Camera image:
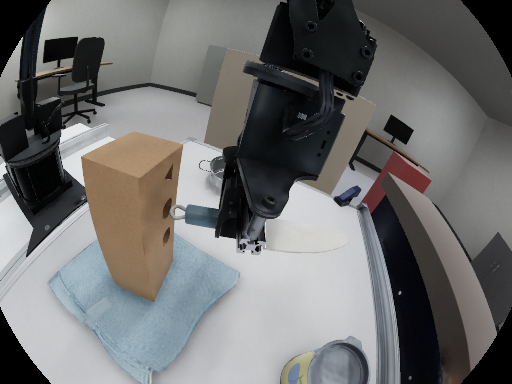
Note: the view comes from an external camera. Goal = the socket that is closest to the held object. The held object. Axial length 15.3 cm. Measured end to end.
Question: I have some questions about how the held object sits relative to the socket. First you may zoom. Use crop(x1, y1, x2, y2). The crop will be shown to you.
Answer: crop(130, 160, 230, 260)
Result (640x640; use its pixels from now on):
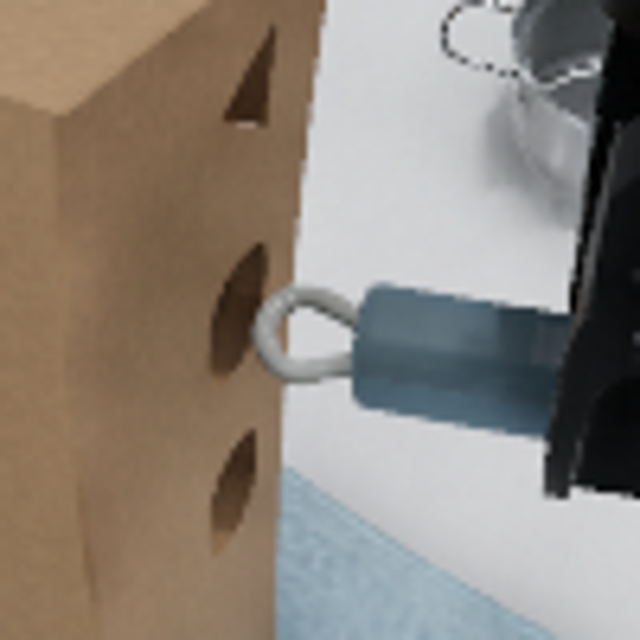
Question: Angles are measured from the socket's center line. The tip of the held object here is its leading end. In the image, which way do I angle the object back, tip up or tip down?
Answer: Tip up
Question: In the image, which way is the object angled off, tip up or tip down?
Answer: Tip down
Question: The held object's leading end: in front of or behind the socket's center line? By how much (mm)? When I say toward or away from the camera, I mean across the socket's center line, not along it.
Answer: Unclear from this view: probably between 7 mm in front and 3 mm behind. A closer look or another angle would help.
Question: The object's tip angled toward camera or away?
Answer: toward
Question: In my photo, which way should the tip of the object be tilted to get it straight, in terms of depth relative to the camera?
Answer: Away from the camera
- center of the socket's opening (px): (238, 316)
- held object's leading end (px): (253, 323)
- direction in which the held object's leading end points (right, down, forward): [-0.96, -0.18, -0.21]
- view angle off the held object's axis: 77.8°
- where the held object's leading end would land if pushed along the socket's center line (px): (237, 317)
